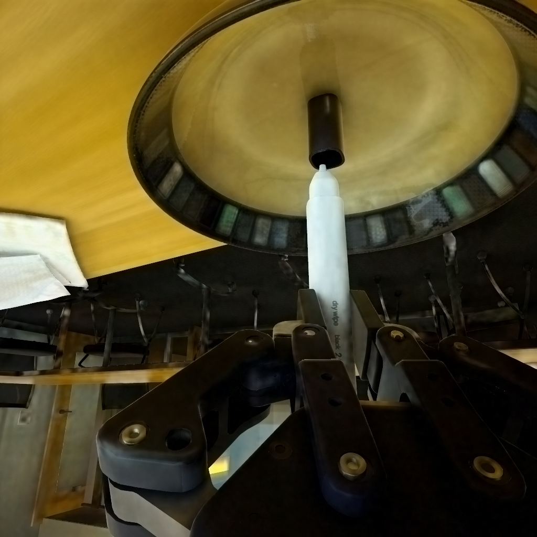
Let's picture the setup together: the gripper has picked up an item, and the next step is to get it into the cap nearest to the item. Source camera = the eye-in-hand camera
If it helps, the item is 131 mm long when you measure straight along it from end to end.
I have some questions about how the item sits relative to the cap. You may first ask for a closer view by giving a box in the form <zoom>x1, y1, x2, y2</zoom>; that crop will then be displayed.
<zoom>260, 130, 360, 230</zoom>
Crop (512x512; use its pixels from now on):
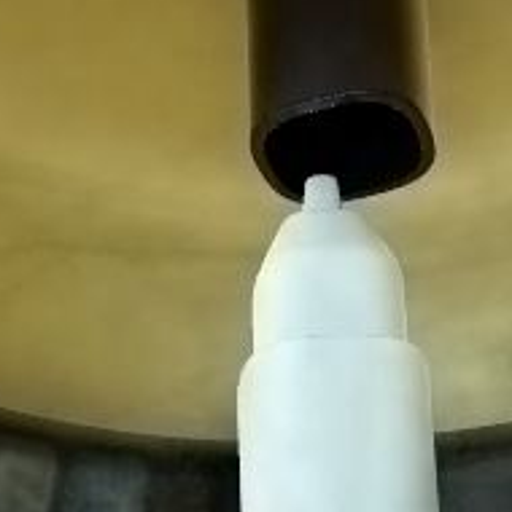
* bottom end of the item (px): (320, 179)
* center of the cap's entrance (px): (342, 150)
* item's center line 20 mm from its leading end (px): (329, 343)
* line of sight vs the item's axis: 52 degrees
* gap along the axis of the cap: 2 mm
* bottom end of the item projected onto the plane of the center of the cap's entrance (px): (319, 164)
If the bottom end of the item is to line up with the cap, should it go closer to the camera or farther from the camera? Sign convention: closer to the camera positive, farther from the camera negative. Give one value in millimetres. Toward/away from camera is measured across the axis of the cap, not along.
+2
